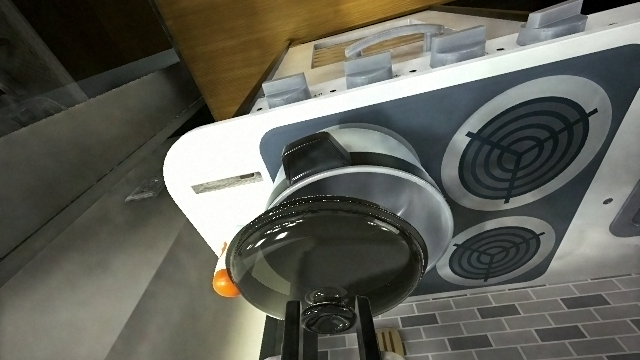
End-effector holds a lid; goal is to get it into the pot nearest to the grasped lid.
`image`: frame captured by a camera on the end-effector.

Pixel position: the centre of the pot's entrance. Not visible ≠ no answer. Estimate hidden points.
(354, 246)
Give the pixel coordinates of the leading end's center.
(326, 259)
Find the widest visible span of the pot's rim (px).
186
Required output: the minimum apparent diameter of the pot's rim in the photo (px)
121
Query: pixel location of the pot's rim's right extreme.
(448, 240)
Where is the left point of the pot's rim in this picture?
(265, 253)
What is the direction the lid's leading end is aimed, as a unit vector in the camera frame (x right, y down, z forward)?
[-0.01, -0.62, 0.78]
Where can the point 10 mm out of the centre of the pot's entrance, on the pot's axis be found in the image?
(356, 259)
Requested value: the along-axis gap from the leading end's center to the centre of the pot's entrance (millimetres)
7.7
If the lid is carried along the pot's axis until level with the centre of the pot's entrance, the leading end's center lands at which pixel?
(325, 249)
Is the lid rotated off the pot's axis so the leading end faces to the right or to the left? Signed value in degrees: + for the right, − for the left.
0
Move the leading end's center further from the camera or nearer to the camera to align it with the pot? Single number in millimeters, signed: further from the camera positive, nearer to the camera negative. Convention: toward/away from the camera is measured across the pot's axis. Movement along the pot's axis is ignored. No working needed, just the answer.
-0.3
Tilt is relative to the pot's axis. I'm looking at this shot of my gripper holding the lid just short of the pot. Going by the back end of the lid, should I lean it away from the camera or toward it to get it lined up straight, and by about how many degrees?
Toward the camera, 2°
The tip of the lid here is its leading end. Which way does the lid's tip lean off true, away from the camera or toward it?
Toward
